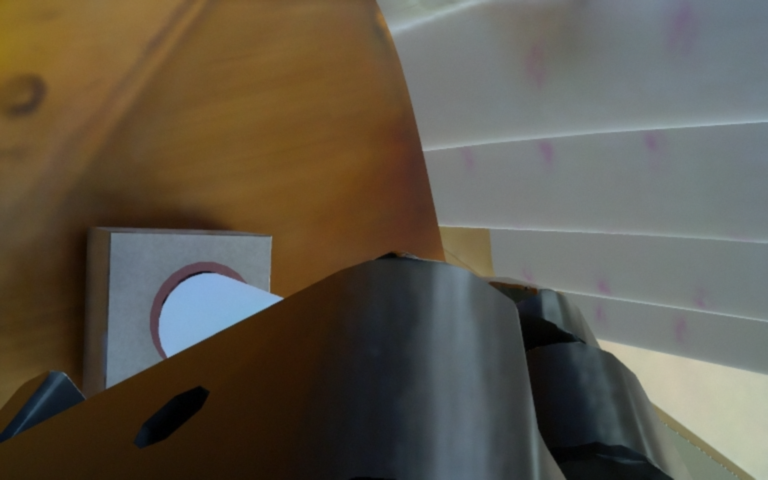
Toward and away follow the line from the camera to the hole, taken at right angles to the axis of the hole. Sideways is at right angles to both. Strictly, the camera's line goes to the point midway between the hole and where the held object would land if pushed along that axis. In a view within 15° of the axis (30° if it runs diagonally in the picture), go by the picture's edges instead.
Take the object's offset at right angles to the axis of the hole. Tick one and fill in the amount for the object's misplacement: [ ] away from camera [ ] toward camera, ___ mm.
Toward camera, 8.0 mm
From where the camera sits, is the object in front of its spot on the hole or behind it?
in front
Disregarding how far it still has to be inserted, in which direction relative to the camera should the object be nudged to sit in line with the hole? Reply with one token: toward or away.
away
